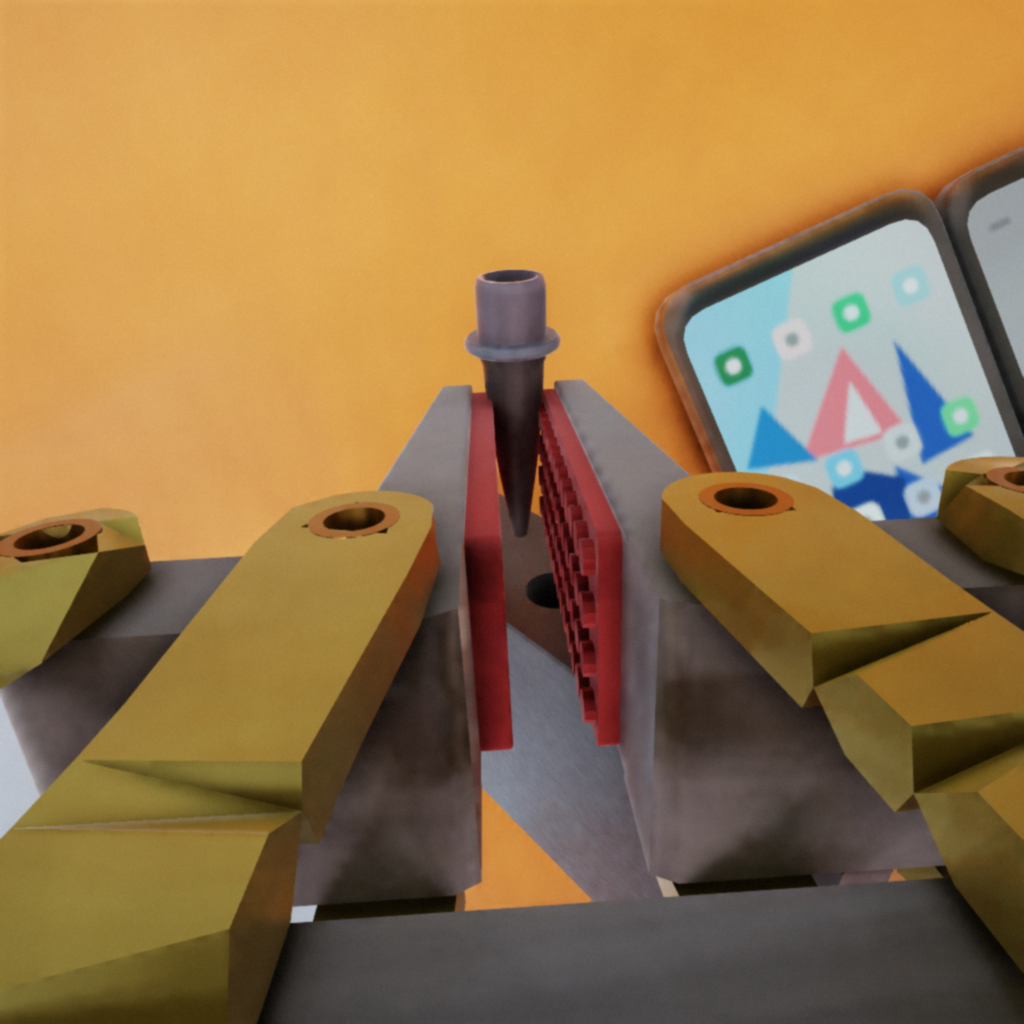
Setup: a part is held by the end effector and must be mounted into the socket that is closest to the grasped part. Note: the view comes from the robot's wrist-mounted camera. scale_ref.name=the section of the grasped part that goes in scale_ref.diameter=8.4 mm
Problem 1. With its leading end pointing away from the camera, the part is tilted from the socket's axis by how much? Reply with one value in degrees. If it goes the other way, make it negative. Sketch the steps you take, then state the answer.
If it were straight, the part would be seen about 58° from end-on
It's seen about 57° from end-on
Its tail end leans 58 - 57 = 1° towards the camera, so its leading end points away from the camera
Final answer: 1

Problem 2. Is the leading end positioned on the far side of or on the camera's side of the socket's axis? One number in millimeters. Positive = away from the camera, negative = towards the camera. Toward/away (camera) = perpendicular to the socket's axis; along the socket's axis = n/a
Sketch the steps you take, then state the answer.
Leading end at (520, 534), socket at (554, 589)
Gap along the axis ≈ 8.7 mm
Pushed straight in, it lands at (521, 577)
Its miss has a component of 12.4 px away from the camera
Scale that way ≈ 3.5 px/mm
Offset = 12.4 / 3.5 = 3.5 mm
Final answer: 3.5

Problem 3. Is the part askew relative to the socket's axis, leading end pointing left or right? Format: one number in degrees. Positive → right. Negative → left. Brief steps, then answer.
Leading end at (520, 534)
30 mm back along its center line: (513, 359)
If it were straight, that would be at (515, 359)
The difference has a component of 2.7 px left
At about 6.93 px/mm, that's 2.7 / 6.93 = 0.4 mm
Its tail end leans asin(0.4 / 30) = 1° that way, so its leading end points right
Final answer: 1
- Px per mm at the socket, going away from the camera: 3.6
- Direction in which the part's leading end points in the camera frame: [0.04, 0.86, 0.51]
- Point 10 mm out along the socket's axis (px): (555, 539)
